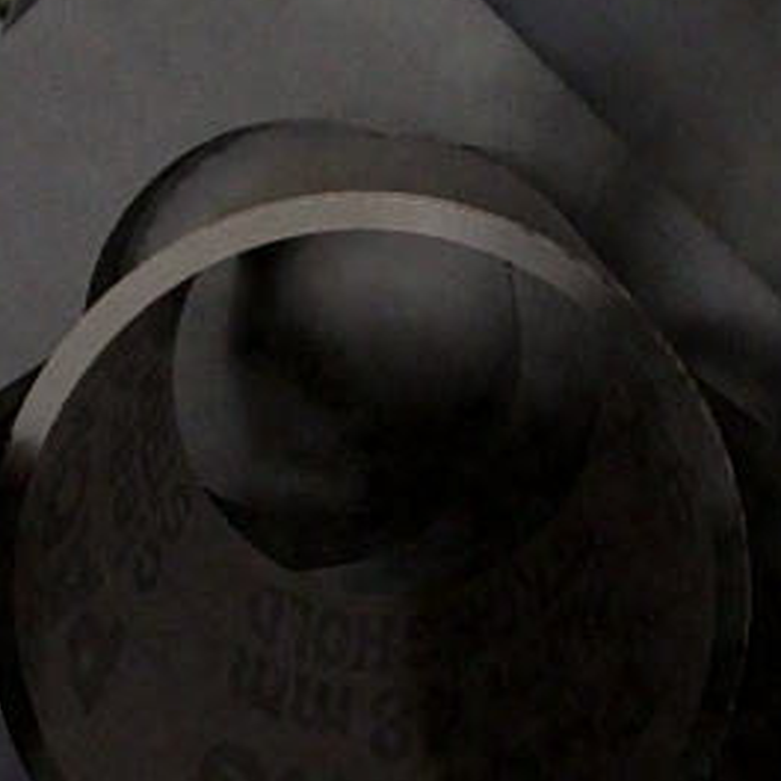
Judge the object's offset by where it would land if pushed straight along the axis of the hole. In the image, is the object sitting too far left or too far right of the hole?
Right
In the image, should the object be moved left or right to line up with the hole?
Left
